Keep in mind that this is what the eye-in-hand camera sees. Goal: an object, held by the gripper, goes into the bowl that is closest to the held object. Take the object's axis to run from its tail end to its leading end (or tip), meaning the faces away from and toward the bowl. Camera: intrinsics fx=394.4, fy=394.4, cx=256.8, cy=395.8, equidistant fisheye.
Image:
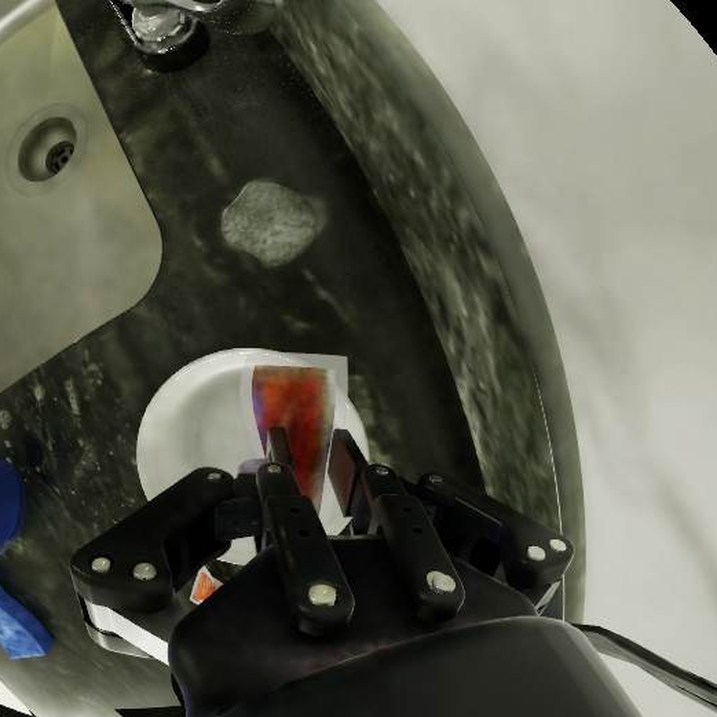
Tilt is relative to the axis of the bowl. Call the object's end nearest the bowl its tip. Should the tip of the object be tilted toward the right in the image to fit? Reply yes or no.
yes
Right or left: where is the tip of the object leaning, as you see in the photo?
left
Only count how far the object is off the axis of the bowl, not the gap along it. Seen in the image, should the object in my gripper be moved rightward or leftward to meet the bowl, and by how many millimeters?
Leftward, 15.4 mm
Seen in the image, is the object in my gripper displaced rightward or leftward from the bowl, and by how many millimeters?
Rightward, 15.4 mm
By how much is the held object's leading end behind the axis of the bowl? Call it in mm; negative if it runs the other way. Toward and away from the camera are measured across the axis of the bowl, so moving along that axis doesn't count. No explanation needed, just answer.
-14.5
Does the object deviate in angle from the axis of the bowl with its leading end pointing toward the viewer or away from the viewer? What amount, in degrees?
Away, 6°
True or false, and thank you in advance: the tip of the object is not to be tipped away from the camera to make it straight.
True
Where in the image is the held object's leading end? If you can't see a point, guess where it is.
(285, 458)
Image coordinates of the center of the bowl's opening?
(249, 469)
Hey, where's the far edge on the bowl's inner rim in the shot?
(234, 561)
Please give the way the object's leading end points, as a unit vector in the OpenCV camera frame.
[-0.03, -0.12, 0.99]
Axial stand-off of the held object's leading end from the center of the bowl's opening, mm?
14.5 mm
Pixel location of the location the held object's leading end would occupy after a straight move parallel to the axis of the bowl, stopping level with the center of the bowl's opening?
(285, 447)
